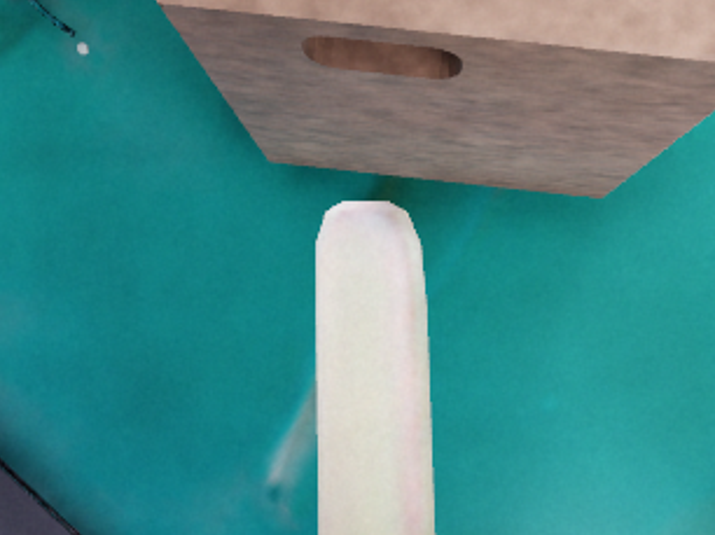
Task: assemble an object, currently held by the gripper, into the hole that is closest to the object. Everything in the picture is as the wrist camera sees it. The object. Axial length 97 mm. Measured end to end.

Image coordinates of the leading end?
(366, 201)

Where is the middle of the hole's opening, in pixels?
(382, 58)

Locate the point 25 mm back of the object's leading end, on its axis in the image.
(371, 470)

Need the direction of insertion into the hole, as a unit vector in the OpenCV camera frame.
[0.12, -0.99, 0.08]

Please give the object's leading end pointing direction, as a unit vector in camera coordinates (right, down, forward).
[-0.02, -1.00, 0.07]

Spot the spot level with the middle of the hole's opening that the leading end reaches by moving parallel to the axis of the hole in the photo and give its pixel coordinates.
(383, 60)

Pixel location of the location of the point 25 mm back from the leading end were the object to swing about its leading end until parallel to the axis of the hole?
(335, 469)

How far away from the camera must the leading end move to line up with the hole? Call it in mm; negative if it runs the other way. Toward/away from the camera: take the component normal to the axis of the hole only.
-0.4

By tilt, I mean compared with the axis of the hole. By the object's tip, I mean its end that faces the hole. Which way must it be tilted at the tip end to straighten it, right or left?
right

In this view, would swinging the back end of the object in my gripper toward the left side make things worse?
No
